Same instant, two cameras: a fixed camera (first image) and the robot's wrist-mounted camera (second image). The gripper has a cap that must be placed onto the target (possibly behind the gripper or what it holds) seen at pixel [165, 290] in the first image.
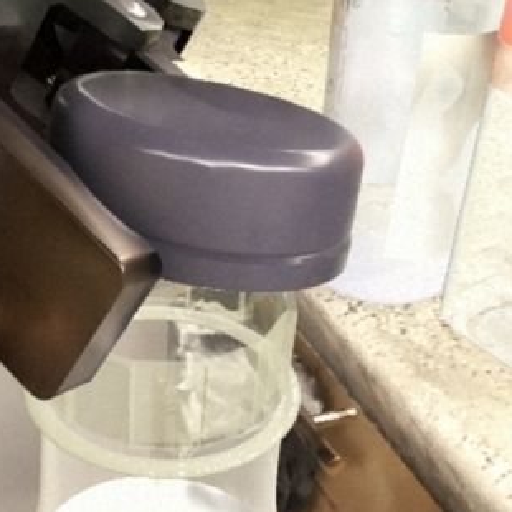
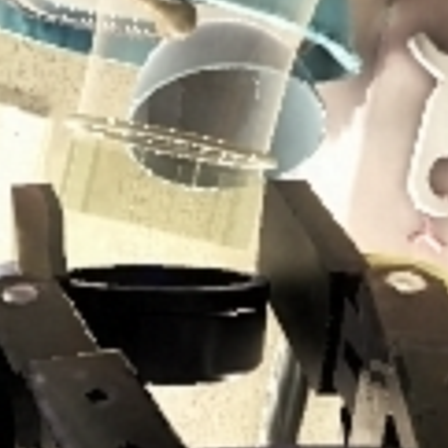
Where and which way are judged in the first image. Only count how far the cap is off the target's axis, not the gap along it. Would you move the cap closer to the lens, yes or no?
Yes
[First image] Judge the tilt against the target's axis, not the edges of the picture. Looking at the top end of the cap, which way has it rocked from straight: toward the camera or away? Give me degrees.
Away from the camera, 10°
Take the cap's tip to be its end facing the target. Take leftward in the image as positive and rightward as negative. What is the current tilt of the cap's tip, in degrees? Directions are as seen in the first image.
7°
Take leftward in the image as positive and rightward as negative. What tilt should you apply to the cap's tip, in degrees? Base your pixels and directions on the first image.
-7°
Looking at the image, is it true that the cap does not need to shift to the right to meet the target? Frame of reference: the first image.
Yes
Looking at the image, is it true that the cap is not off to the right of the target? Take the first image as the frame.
No
